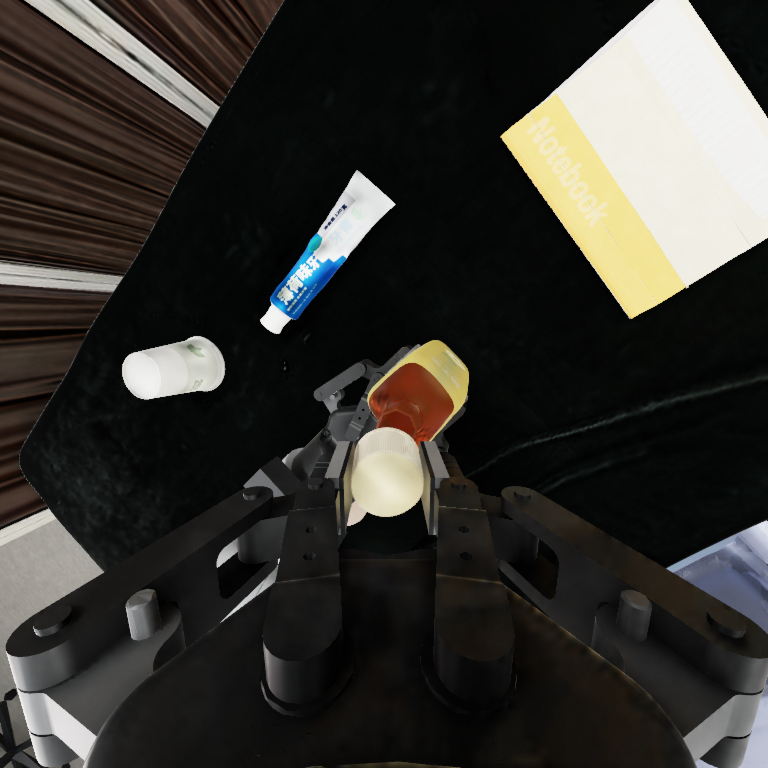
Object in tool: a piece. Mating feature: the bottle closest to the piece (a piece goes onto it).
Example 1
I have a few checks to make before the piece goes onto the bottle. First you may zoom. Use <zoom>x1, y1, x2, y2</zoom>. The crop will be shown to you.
<zoom>350, 400, 470, 520</zoom>
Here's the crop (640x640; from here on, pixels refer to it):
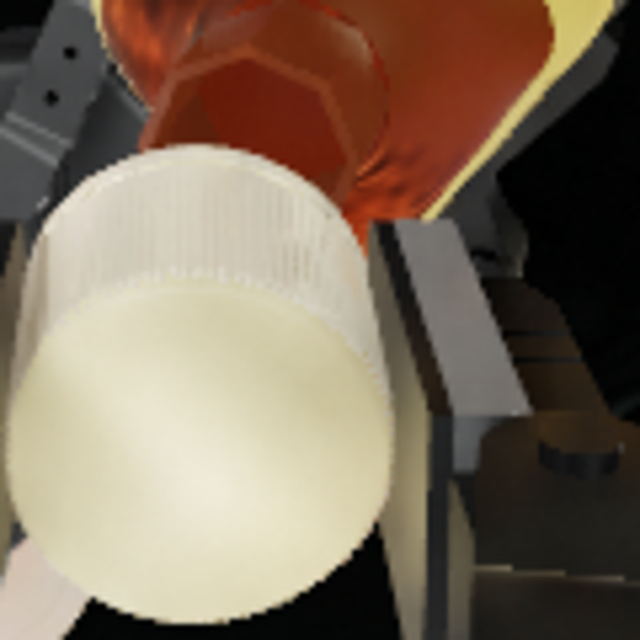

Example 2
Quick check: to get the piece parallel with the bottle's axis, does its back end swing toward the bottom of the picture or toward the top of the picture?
up

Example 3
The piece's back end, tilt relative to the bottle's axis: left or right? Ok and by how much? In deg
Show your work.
Leading end at [200, 305]
20 mm back along its center line: [200, 423]
If it were straight, that would be at [138, 408]
The difference has a component of 60.7 px right
At about 12.56 px/mm, that's 60.7 / 12.56 = 4.8 mm
Its back end leans asin(4.8 / 20) = 14° that way, so its leading end points left
Final answer: right, 14°
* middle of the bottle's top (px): [248, 155]
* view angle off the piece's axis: 26°
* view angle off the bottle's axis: 23°
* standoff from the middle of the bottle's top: 37.3 mm
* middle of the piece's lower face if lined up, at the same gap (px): [157, 290]
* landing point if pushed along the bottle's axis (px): [283, 167]
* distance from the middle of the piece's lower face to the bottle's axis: 4.0 mm
